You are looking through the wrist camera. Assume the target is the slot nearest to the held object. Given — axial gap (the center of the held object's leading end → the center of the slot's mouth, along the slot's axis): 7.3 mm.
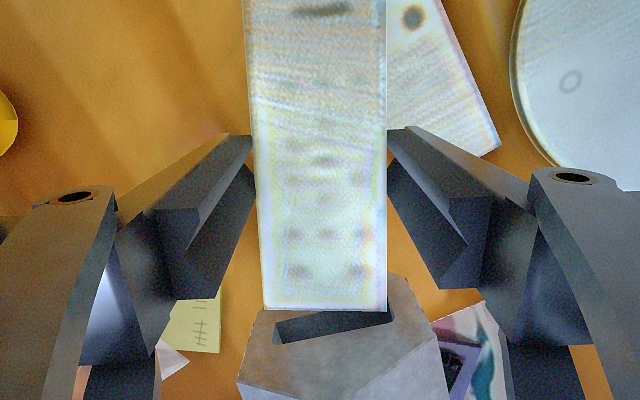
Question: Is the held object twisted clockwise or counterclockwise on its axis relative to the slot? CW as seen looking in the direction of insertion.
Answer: clockwise
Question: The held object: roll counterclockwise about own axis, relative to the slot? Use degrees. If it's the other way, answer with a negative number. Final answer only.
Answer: -4
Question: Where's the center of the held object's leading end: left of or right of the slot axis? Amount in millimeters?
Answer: 0.5 mm left
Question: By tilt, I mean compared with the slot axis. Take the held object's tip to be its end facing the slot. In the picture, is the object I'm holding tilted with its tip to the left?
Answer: Yes
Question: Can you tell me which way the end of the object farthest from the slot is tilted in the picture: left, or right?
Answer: Right
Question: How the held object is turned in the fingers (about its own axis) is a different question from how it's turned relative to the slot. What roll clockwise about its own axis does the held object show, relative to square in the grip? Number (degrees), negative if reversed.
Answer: 6
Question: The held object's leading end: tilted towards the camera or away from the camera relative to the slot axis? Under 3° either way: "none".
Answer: towards
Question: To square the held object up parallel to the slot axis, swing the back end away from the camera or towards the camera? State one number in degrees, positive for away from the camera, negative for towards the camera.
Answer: -5
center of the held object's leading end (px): [325, 305]
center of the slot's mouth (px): [331, 321]
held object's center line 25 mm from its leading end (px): [322, 236]
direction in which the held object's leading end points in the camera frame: [0.04, 0.99, 0.13]
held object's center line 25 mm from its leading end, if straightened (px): [306, 241]
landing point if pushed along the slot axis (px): [330, 322]
